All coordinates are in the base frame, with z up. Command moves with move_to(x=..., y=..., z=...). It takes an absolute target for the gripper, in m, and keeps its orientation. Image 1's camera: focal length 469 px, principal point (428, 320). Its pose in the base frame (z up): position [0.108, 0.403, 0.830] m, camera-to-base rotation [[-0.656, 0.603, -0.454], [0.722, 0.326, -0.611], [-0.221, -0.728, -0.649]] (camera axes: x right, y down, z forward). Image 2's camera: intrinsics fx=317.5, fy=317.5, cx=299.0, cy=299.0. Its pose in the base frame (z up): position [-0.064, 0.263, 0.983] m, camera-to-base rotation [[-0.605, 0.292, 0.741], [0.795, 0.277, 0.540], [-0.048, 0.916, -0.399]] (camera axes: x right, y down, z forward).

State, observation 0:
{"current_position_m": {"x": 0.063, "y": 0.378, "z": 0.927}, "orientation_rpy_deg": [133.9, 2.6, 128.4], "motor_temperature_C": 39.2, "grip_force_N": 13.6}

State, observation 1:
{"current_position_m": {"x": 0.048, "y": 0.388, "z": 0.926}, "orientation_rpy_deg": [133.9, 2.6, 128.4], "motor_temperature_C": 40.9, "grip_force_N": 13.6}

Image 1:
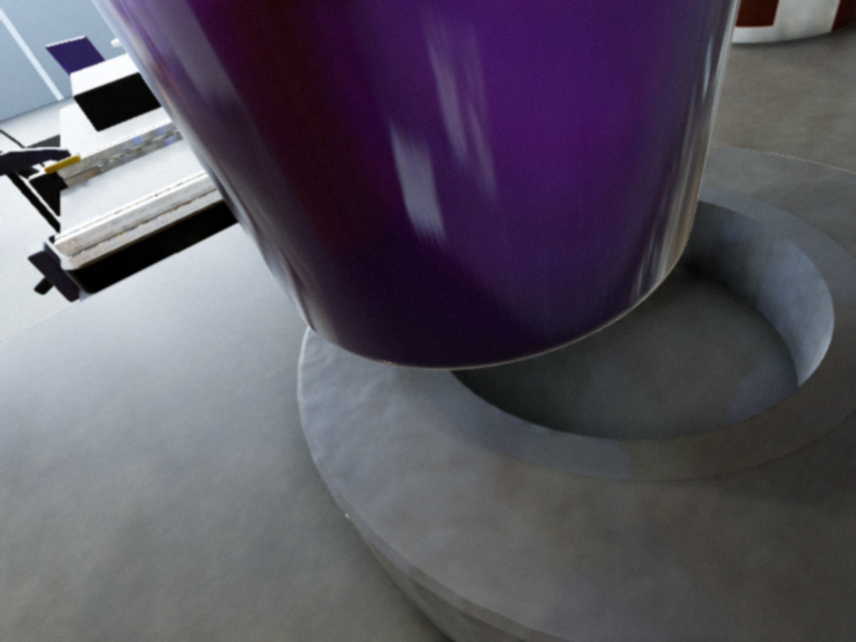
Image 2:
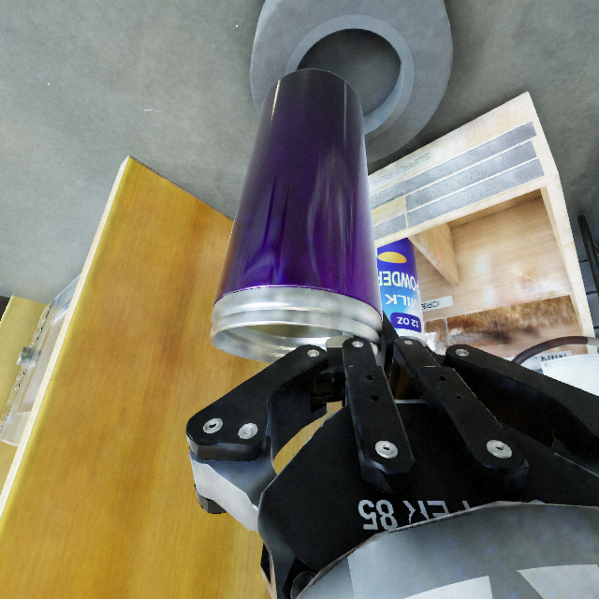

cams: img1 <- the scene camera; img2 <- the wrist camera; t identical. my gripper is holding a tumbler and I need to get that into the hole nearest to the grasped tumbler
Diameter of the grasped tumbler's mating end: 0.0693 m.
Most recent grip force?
13.6 N

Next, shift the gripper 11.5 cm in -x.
move_to(x=-0.067, y=0.388, z=0.926)

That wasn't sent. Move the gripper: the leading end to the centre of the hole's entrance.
move_to(x=0.029, y=0.403, z=0.906)

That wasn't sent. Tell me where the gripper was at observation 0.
{"x": 0.063, "y": 0.378, "z": 0.927}

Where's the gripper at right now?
{"x": 0.048, "y": 0.388, "z": 0.926}
